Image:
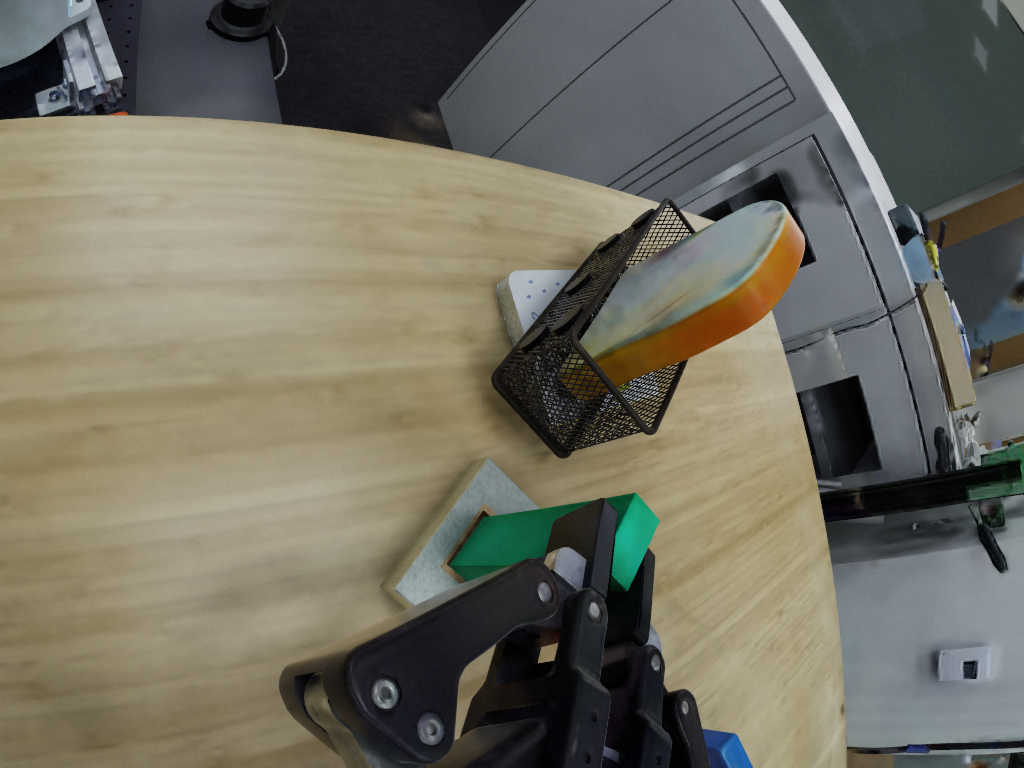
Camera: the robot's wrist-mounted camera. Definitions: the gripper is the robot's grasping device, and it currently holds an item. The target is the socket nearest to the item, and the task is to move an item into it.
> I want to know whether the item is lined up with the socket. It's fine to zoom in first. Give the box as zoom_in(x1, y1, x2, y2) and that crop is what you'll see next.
zoom_in(370, 390, 690, 710)
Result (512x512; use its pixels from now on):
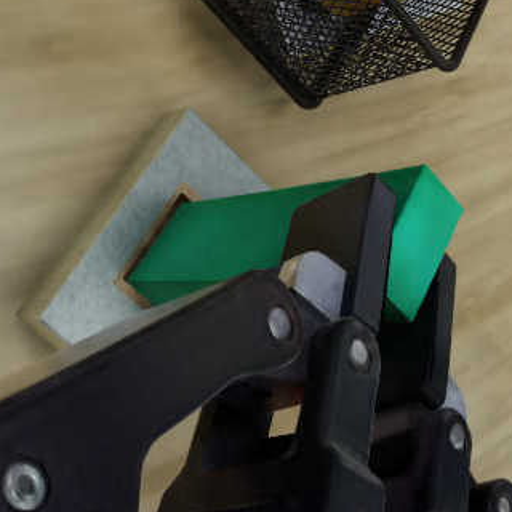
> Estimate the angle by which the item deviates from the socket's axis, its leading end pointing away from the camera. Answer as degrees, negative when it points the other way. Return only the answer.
-1
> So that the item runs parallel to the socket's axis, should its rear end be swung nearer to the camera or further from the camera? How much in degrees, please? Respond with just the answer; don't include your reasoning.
1° nearer
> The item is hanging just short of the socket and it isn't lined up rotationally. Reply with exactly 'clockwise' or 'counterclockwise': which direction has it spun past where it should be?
clockwise
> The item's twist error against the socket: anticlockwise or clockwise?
The twist error is clockwise.
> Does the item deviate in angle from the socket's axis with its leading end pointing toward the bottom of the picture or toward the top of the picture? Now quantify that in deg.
1° down
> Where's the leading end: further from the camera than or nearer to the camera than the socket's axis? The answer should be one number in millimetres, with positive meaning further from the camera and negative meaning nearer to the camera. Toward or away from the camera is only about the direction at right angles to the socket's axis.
-1
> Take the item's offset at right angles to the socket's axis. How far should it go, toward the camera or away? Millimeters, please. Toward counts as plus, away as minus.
-1 mm
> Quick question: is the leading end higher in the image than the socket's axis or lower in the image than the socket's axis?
lower
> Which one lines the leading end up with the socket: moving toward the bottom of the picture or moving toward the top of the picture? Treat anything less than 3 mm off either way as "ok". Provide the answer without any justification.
ok
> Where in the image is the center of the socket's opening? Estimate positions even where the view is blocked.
(173, 253)
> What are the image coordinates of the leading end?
(172, 258)
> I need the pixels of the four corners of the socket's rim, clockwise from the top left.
(181, 191), (221, 229), (166, 315), (122, 278)
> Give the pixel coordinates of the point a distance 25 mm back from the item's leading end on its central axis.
(225, 255)
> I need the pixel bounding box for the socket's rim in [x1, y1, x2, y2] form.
[122, 191, 221, 315]
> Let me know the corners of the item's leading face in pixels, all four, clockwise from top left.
(182, 202), (216, 236), (163, 314), (125, 281)
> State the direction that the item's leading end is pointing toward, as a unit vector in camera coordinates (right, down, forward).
[-0.59, 0.28, 0.76]
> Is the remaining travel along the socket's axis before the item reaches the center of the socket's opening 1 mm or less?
yes
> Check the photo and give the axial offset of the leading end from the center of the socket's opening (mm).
1
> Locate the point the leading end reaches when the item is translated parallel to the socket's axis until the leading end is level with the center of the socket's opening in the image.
(170, 258)
